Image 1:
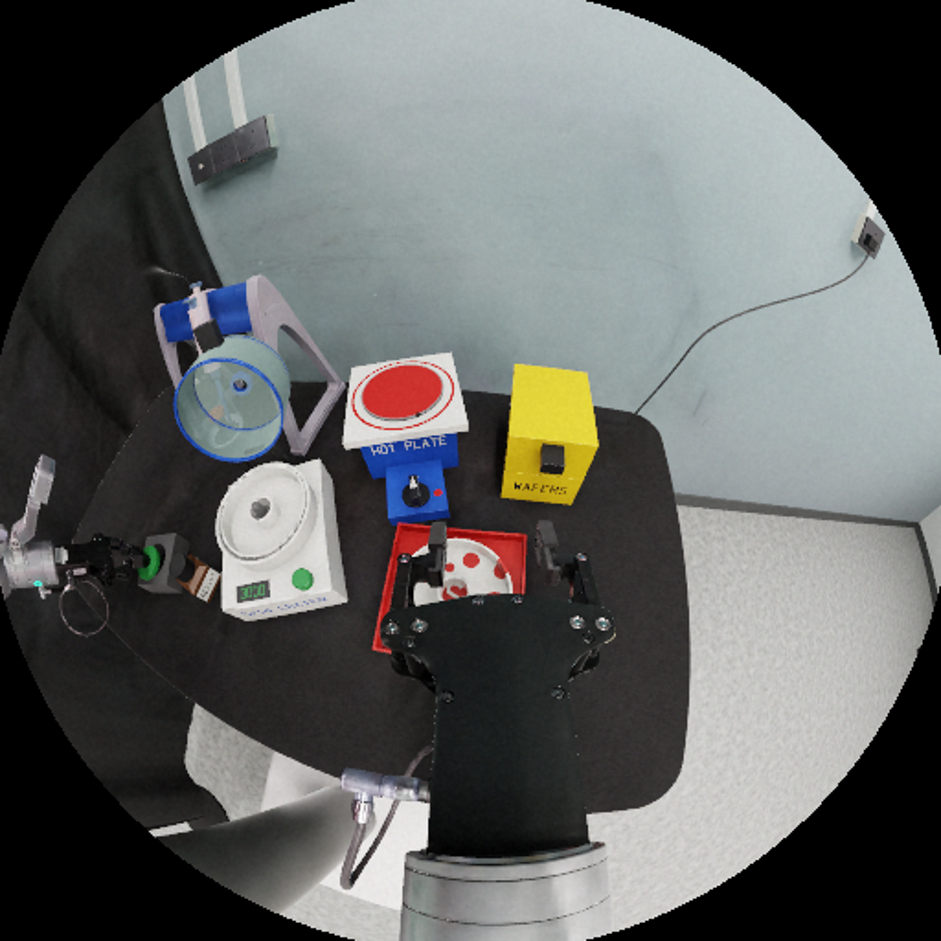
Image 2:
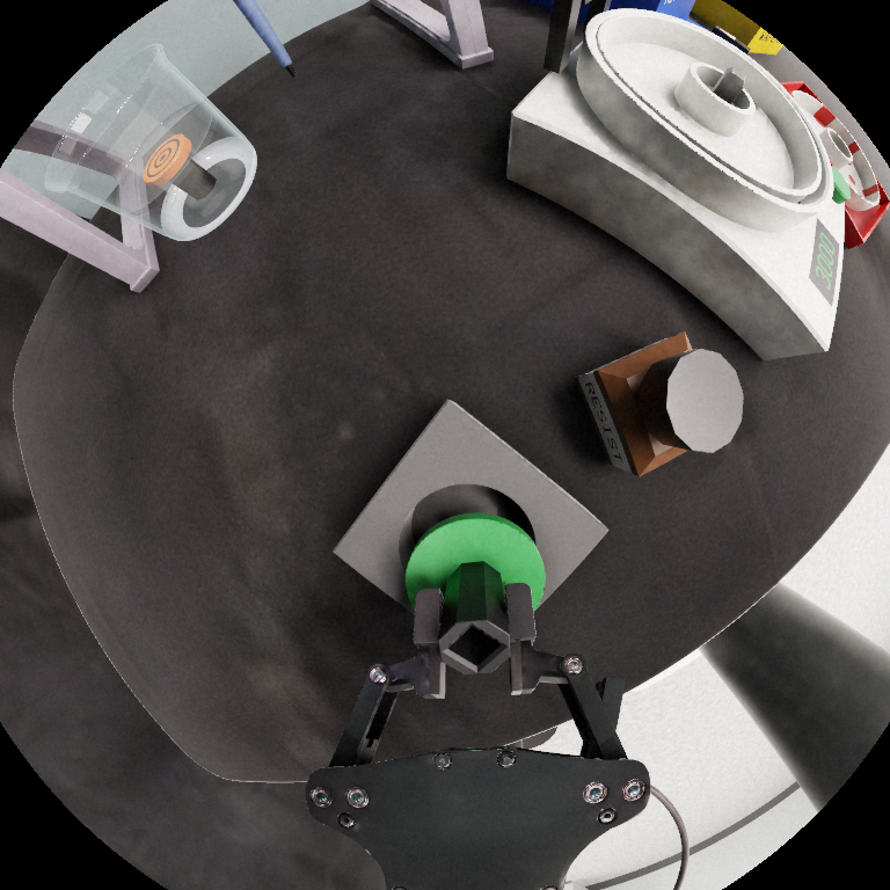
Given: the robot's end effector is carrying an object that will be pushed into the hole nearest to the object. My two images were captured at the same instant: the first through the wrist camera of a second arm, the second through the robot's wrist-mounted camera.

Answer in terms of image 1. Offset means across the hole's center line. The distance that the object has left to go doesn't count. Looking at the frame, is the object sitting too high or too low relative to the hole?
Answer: Too low
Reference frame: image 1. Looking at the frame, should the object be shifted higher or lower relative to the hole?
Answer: Higher
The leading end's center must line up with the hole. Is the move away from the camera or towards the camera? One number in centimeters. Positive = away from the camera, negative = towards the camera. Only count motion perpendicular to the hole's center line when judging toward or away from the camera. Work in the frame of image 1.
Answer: -0.17
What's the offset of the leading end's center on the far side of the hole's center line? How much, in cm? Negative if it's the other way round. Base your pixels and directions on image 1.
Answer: 0.17
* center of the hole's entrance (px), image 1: (154, 559)
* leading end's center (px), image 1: (150, 563)
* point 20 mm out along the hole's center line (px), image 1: (146, 554)
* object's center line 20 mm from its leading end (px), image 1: (141, 558)
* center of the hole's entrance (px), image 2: (467, 551)
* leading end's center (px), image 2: (475, 576)
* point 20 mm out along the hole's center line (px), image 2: (464, 572)
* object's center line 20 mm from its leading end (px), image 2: (475, 601)
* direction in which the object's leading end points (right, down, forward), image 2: [0.08, -0.10, 0.99]
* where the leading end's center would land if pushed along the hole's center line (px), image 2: (475, 571)
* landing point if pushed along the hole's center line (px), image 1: (151, 564)
